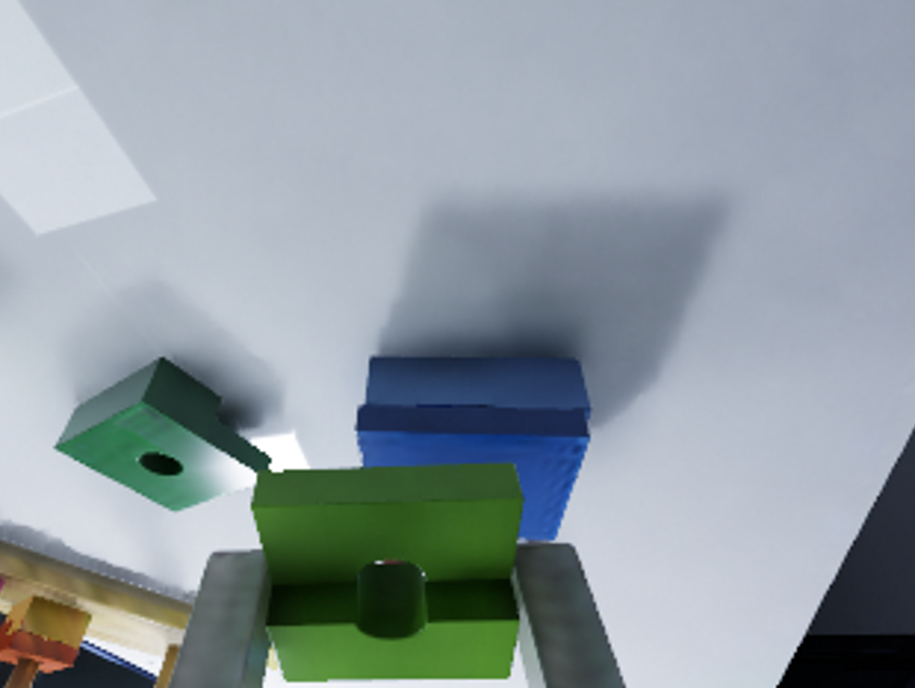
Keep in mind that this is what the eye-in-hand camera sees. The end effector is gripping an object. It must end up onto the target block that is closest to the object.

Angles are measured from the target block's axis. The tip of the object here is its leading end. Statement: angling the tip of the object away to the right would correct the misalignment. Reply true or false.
true
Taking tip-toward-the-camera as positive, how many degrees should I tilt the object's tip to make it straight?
10 degrees
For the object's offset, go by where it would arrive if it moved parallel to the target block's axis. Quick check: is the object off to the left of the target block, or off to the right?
It's off to the left.
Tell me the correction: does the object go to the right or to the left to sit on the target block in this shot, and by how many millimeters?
To the right, 22.1 millimeters
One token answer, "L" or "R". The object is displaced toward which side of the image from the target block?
L
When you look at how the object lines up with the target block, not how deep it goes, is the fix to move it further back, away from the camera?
Yes
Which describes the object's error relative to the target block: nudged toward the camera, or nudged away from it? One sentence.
It's nudged toward the camera.
